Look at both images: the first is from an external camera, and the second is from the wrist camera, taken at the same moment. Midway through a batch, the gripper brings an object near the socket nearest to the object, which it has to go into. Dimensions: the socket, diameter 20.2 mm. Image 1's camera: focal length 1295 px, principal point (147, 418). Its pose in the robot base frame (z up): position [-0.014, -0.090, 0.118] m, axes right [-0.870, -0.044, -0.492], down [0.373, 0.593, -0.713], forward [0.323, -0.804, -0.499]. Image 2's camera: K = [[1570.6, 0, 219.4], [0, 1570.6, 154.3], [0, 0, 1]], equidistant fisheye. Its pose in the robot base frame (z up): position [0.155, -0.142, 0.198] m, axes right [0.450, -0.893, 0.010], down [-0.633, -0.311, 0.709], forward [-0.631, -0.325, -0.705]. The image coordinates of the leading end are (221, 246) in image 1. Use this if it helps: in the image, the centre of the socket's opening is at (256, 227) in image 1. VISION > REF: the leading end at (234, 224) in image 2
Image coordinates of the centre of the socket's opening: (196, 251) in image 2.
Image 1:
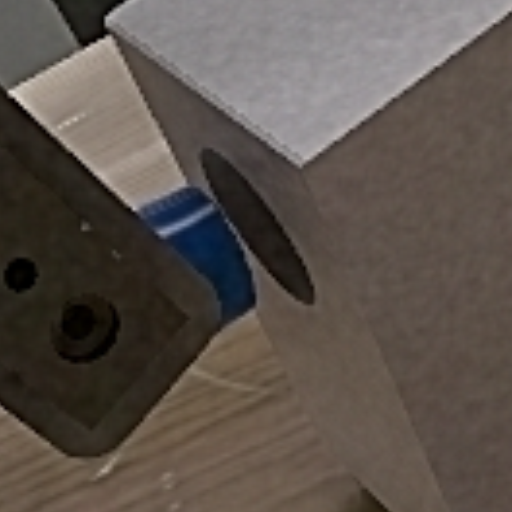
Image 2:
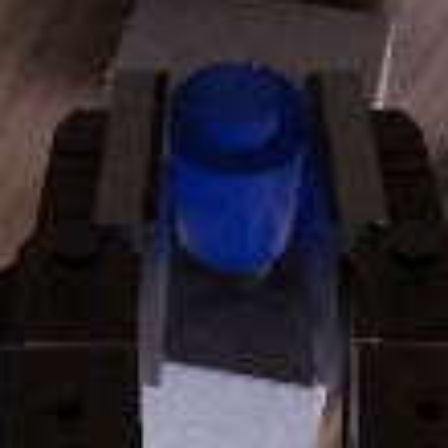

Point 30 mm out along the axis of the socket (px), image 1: (26, 397)
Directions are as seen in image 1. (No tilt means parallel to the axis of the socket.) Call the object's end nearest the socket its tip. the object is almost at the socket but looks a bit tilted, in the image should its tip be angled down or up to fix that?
its tip should be angled up.
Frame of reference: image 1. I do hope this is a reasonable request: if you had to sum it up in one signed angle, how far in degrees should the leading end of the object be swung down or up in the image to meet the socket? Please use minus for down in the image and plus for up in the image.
+7°
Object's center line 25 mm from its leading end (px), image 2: (238, 110)
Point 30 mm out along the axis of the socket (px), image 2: (198, 87)
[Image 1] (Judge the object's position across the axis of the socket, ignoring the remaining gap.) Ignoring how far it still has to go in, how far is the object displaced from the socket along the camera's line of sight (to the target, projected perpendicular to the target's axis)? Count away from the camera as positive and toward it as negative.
+5.4 mm
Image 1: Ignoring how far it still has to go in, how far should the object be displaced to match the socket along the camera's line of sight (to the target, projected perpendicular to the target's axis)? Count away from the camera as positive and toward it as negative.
-5.4 mm
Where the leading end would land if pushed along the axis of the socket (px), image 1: (245, 229)
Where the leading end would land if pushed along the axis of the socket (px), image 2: (234, 240)
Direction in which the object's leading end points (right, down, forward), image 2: [-0.01, 0.59, 0.81]
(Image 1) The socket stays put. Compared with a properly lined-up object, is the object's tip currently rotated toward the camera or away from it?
The tip is rotated 4° away from the camera.
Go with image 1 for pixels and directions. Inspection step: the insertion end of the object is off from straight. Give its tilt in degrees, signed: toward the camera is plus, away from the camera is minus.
-4°
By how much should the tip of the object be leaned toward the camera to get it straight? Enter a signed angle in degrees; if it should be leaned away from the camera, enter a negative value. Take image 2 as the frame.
9°
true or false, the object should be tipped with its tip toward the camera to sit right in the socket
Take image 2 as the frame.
true
